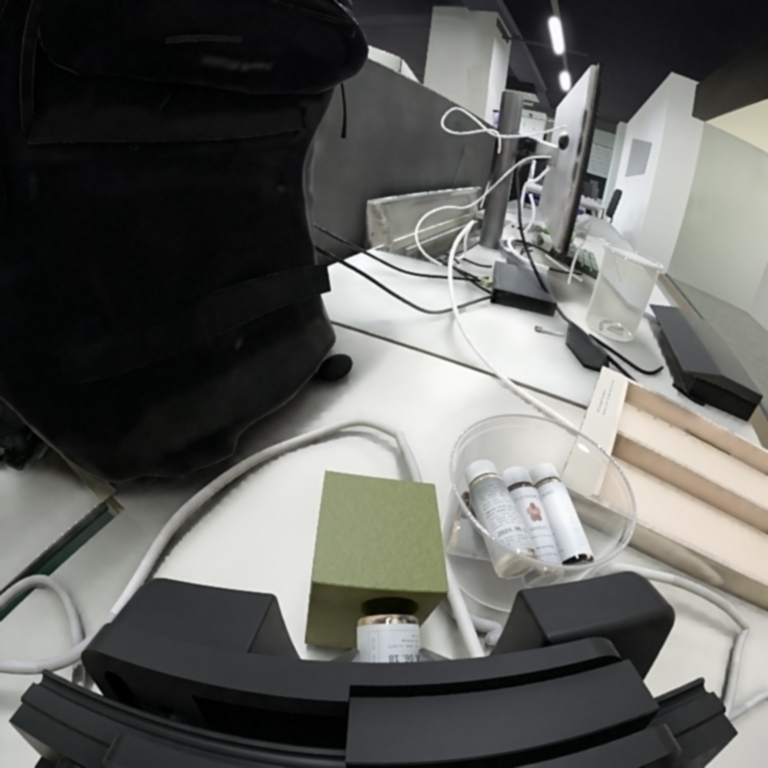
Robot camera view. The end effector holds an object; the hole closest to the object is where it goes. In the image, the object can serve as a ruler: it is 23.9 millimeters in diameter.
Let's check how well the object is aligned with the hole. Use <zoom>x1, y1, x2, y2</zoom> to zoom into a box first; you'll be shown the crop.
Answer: <zoom>310, 540, 440, 670</zoom>
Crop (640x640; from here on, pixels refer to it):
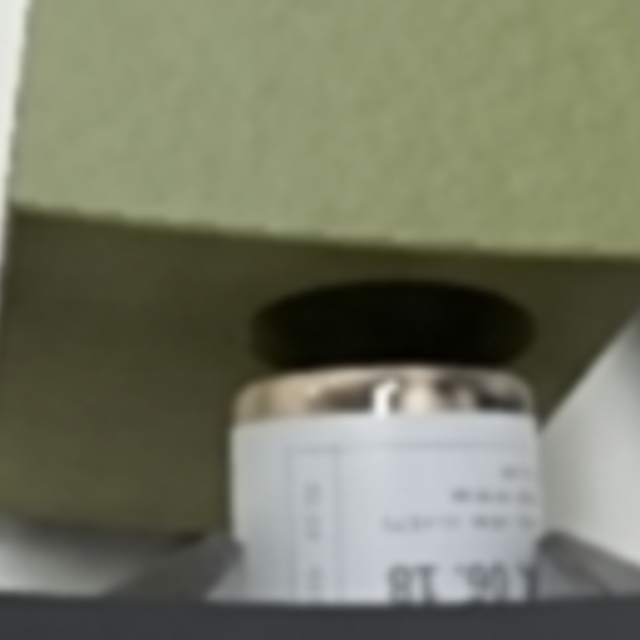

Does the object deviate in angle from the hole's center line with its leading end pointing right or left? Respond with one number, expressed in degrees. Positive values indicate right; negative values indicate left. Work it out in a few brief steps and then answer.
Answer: Leading end at (382, 384)
10 mm back along its center line: (386, 502)
If it were straight, that would be at (384, 497)
The difference has a component of 2.0 px right
At about 12.88 px/mm, that's 2.0 / 12.88 = 0.2 mm
Its rear end leans asin(0.2 / 10) = 1° that way, so its leading end points left
Answer: -1

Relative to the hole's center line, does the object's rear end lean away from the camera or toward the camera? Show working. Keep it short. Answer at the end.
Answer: If it were straight, the object would be seen about 69° from end-on
It's seen about 82° from end-on
Its rear end leans 82 - 69 = 13° away from the camera, so its leading end points toward the camera
Answer: away

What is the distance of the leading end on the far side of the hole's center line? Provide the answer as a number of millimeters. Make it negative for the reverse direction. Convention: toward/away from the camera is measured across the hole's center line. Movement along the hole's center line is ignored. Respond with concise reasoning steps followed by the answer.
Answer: Leading end at (382, 384), hole at (390, 337)
Gap along the axis ≈ 5.8 mm
Pushed straight in, it lands at (380, 322)
Its miss has a component of 16.0 px toward the camera
Scale that way ≈ 4.47 px/mm
Offset = 16.0 / 4.47 = 3.6 mm
Answer: -3.6
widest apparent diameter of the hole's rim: 297 px
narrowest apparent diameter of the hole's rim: 108 px
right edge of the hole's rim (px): (538, 332)
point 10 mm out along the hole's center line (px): (392, 445)
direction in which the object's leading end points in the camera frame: [-0.03, -0.74, 0.67]
